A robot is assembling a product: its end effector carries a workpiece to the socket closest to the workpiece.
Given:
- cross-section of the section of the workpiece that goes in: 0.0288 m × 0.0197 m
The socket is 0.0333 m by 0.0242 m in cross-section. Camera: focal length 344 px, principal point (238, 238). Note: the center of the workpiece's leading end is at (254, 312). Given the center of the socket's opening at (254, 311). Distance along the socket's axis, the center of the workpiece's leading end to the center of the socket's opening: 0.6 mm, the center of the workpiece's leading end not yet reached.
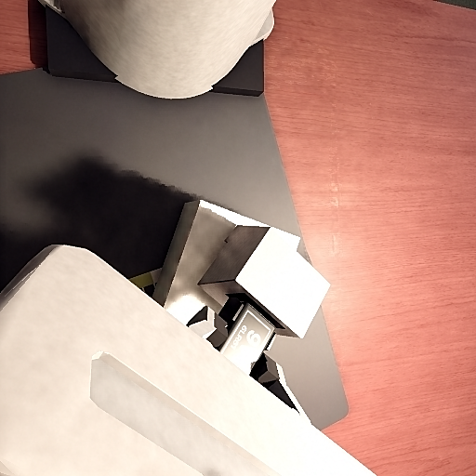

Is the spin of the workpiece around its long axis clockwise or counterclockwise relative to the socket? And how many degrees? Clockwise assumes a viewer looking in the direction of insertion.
Clockwise, 2.0°

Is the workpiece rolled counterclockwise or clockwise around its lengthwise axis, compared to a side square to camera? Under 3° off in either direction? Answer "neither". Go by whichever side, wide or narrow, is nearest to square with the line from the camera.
Clockwise

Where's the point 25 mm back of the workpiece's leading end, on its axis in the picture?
(231, 349)

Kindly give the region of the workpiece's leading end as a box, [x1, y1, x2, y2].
[230, 297, 276, 326]

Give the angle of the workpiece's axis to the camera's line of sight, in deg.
72.5°

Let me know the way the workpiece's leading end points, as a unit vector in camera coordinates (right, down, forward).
[0.52, -0.73, 0.44]

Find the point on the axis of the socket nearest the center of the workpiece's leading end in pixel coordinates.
(253, 311)

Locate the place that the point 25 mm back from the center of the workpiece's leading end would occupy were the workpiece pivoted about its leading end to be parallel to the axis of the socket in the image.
(231, 349)

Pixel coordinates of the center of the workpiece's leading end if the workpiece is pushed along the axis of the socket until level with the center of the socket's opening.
(254, 311)
